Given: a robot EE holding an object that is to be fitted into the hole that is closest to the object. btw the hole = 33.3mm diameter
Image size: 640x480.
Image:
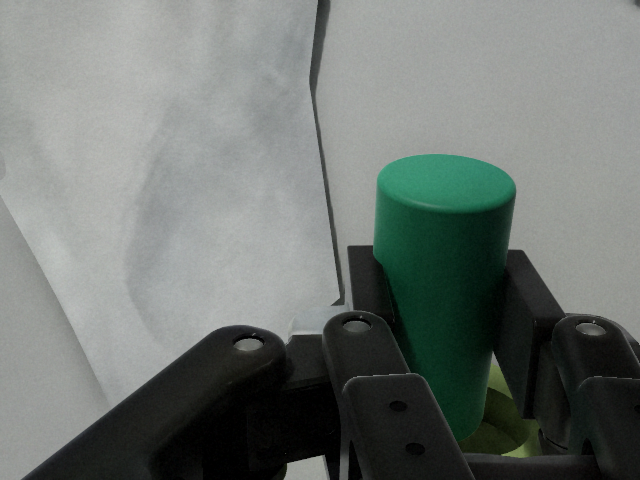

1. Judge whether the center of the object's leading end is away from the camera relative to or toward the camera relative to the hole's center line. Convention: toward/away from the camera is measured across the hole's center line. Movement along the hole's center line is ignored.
Toward

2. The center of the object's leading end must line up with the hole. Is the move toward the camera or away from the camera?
Away

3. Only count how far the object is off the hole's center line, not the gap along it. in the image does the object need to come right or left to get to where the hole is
right

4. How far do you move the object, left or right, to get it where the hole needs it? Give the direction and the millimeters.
9.5 mm right

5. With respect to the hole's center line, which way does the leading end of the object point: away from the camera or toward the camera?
Away

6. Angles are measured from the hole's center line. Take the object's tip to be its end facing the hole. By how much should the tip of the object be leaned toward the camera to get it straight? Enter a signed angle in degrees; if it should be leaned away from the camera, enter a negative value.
8°

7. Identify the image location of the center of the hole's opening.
(461, 415)

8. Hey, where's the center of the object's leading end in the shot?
(423, 407)

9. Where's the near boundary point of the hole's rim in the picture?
(458, 455)

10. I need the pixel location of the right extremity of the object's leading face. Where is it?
(483, 416)

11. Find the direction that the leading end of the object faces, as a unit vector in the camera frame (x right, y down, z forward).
[-0.01, 0.88, 0.47]

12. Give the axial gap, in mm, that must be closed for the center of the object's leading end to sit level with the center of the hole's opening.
1.9 mm

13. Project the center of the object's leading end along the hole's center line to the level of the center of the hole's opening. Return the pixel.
(422, 414)

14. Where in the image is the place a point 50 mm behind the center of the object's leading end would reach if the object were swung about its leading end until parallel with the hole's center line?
(444, 214)
